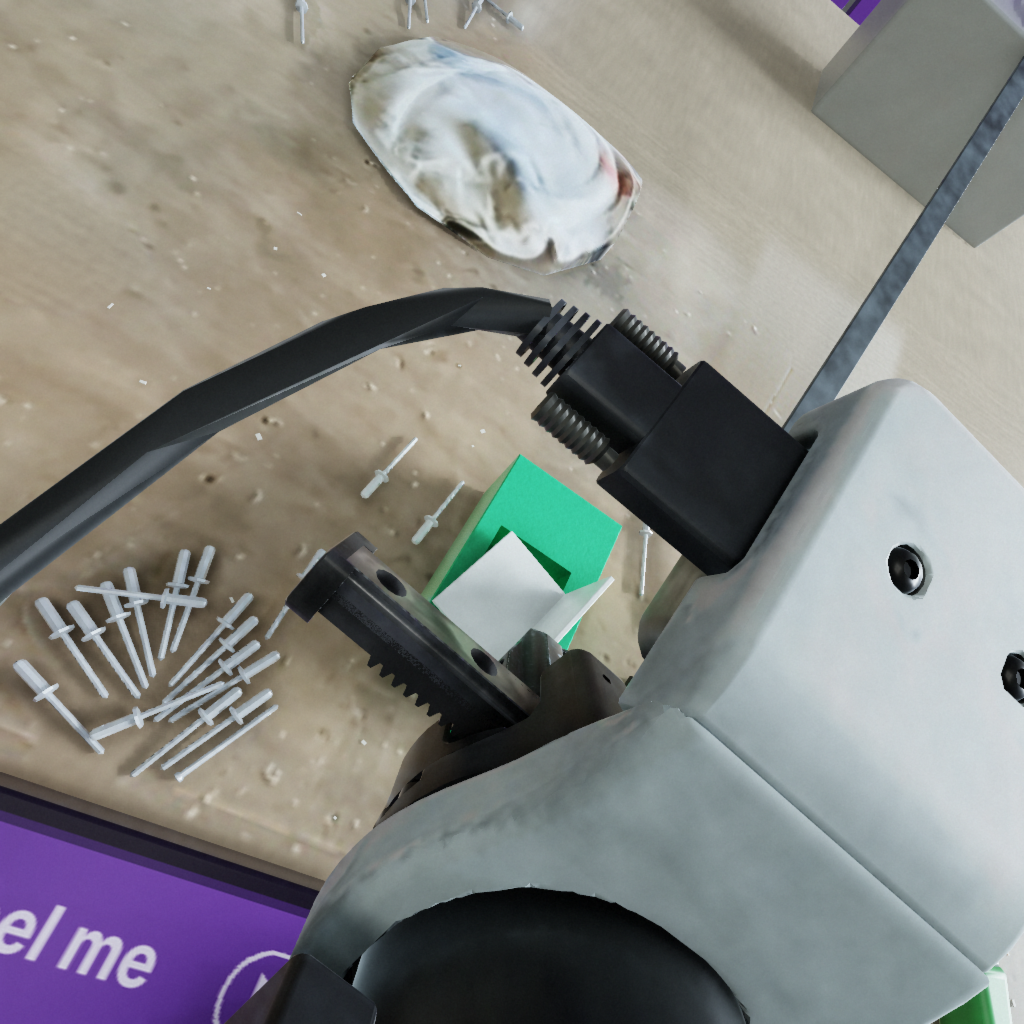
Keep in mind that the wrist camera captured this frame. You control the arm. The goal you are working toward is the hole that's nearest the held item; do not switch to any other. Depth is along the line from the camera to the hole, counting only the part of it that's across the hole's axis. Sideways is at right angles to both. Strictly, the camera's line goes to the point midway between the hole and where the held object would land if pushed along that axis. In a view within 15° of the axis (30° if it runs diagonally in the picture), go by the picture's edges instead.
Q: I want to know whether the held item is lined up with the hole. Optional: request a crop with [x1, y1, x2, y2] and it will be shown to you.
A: [340, 470, 610, 740]
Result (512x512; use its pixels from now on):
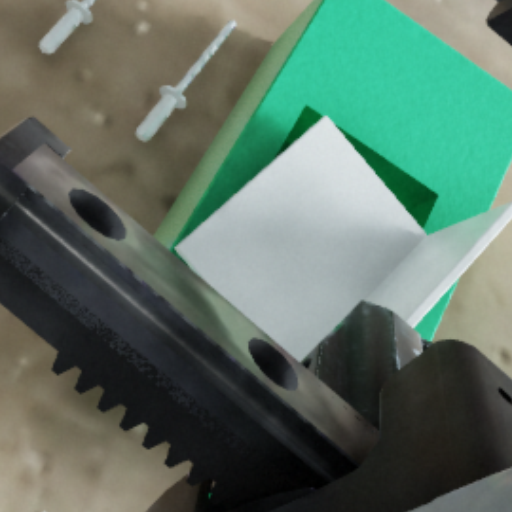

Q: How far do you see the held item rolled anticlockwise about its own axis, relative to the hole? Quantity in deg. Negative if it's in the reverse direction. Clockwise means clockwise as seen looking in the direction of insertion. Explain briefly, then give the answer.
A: Across its leading end, its midline runs from [251, 179] to [364, 312]
Matched to the hole, that would run from [236, 197] to [377, 293]
So it's rolled about 17° clockwise
Answer: -17

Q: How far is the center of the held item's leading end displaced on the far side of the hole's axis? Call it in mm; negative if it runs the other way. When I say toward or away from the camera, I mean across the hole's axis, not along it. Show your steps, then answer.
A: Leading end at [308, 246], hole at [329, 233]
Gap along the axis ≈ 4.2 mm
Pushed straight in, it lands at [300, 250]
Its miss has a component of 32.9 px nearer to the camera
Scale that way ≈ 4.57 px/mm
Offset = 32.9 / 4.57 = 7.2 mm
Answer: -7.2

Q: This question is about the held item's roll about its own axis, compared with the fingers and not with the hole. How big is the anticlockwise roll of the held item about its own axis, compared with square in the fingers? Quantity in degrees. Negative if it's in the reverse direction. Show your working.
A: Across its leading end, its midline runs from [251, 179] to [364, 312]
Square in the fingers, that would run from [242, 189] to [372, 301]
So it's rolled about 10° clockwise
Answer: -10

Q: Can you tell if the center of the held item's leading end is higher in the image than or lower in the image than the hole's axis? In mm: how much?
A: lower, 0.1 mm

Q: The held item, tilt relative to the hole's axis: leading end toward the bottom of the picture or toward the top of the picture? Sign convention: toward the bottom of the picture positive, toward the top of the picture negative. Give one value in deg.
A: -1

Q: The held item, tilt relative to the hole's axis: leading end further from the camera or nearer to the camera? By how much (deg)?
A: nearer, 1 degree

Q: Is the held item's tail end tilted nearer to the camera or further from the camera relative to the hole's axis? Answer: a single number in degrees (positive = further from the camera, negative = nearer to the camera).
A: 1
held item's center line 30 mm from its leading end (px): [375, 213]
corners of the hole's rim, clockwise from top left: [306, 104], [439, 195], [353, 373], [204, 277]
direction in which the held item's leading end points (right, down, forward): [-0.40, 0.32, 0.86]
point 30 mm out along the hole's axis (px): [393, 198]
